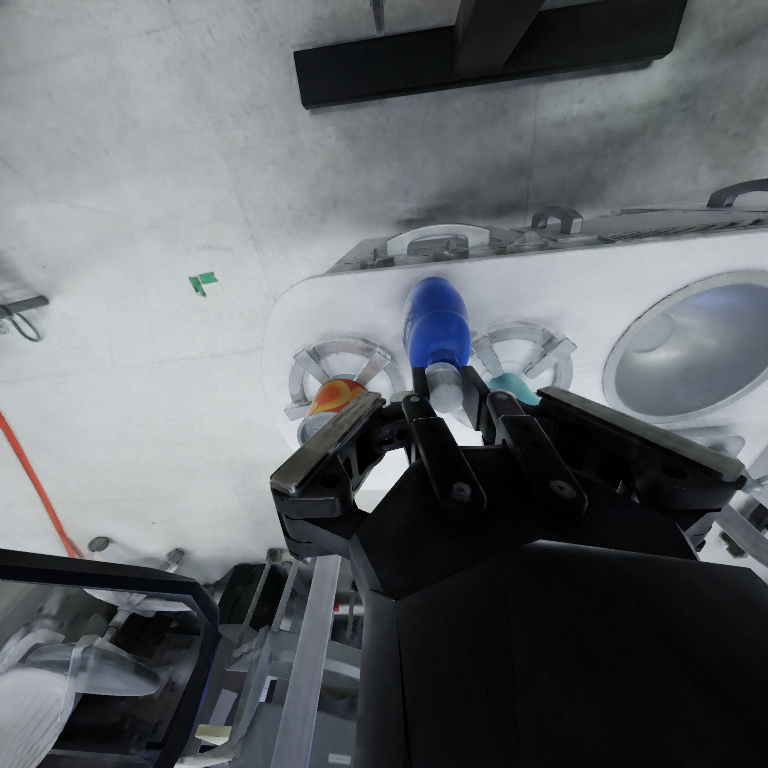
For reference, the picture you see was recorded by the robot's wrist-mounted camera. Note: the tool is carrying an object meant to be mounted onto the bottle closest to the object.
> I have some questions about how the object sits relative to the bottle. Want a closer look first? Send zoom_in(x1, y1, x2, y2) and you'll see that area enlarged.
zoom_in(390, 340, 490, 440)
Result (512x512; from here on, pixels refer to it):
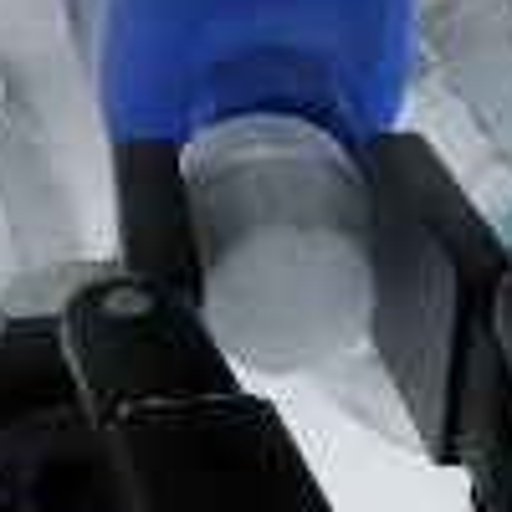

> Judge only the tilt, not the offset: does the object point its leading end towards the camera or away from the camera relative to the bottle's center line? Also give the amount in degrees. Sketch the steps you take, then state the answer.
If it were straight, the object would be seen about 32° from end-on
It's seen about 27° from end-on
Its tail end leans 32 - 27 = 5° towards the camera, so its leading end points away from the camera
=> away, 5°

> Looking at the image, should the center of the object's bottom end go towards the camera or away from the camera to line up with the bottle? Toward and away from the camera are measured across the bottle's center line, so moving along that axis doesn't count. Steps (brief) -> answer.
Leading end at (256, 206), bottle at (276, 155)
Gap along the axis ≈ 3.0 mm
Pushed straight on, it lands at (253, 193)
Its miss has a component of 32.7 px away from the camera
Scale that way ≈ 7.05 px/mm
Offset = 32.7 / 7.05 = 4.6 mm
=> towards

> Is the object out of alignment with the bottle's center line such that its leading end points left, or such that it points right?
left

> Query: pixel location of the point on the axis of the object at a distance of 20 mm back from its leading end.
(282, 286)

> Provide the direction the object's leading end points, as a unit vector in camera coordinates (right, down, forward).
[0.03, -0.44, 0.90]
